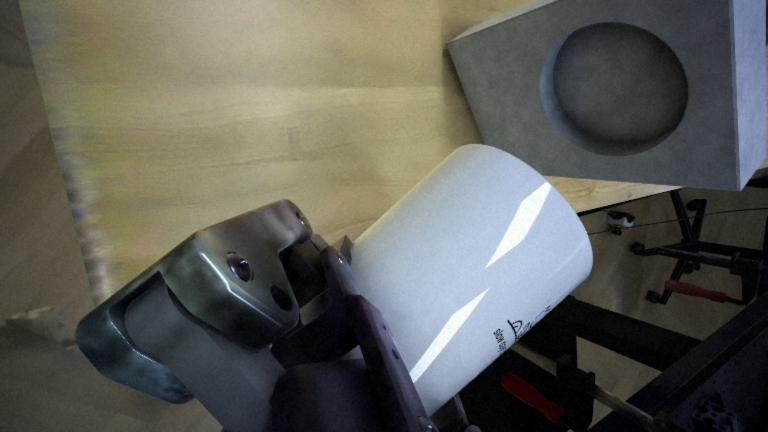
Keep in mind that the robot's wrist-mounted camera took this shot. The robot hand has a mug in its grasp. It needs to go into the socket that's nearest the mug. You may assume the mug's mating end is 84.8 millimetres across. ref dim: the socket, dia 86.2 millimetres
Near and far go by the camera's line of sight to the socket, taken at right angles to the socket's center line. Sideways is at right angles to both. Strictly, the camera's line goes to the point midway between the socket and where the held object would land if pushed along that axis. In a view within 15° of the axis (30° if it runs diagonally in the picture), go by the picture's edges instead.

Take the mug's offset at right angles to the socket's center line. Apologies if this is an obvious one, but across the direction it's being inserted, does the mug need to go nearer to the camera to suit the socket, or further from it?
further
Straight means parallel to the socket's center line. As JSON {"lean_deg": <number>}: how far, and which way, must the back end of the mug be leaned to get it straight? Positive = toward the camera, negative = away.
{"lean_deg": 5}
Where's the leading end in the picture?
(510, 216)
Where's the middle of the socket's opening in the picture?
(602, 96)
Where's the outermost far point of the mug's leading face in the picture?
(483, 237)
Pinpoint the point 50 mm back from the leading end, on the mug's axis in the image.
(436, 283)
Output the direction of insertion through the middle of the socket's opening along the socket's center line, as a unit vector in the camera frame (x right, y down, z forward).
[0.74, -0.59, 0.31]
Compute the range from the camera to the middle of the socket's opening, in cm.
26.6 cm
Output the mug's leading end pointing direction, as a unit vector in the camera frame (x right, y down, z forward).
[0.76, -0.61, 0.22]
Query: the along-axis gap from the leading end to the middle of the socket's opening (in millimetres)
112 mm
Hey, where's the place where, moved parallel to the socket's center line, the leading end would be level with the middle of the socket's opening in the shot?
(630, 103)
